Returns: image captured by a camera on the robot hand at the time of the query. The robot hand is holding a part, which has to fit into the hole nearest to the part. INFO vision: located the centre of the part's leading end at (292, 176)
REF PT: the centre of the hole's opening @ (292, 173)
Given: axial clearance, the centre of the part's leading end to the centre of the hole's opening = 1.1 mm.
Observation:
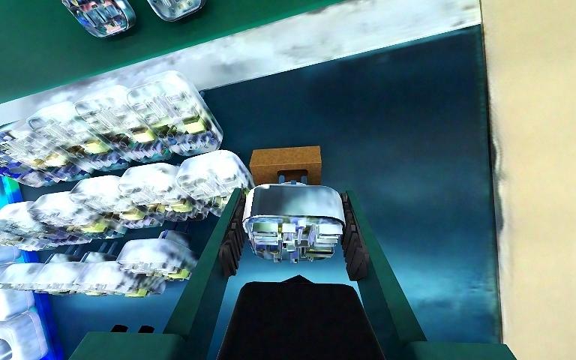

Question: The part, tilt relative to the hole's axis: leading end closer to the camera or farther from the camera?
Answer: Closer
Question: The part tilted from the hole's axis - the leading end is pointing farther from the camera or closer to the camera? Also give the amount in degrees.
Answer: Closer, 7°
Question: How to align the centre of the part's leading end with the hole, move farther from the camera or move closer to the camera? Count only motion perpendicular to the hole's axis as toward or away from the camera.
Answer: Closer
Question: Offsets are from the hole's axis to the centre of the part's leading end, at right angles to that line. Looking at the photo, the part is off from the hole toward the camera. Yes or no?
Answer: No
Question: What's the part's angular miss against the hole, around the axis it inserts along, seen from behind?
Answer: 7 degrees clockwise
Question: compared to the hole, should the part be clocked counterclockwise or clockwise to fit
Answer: counterclockwise
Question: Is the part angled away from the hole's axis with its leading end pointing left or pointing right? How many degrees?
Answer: Left, 1°
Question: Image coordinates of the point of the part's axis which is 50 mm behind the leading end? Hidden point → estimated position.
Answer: (292, 231)
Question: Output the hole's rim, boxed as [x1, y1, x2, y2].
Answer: [276, 169, 308, 177]
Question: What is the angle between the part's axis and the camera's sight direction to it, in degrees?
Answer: 51°
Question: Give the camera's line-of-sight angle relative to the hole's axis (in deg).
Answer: 44°
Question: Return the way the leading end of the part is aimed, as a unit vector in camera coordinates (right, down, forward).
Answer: [0.02, -0.79, 0.61]
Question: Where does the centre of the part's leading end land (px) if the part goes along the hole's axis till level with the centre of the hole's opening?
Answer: (292, 175)
